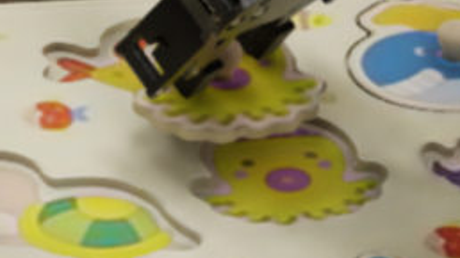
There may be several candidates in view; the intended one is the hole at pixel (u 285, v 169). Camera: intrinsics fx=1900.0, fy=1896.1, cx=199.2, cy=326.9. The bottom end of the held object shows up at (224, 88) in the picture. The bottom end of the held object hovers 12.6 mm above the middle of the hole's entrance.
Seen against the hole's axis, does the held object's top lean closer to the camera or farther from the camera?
closer

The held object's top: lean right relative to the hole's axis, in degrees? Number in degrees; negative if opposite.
1

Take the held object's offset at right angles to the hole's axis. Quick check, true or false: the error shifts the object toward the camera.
False

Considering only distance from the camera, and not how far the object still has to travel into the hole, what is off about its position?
It is too far from the camera

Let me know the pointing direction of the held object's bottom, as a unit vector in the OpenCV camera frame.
[-0.07, 0.71, 0.70]

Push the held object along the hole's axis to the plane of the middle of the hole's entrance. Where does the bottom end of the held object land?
(222, 122)

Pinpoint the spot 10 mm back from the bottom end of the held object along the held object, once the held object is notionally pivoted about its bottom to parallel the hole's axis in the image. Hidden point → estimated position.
(226, 60)
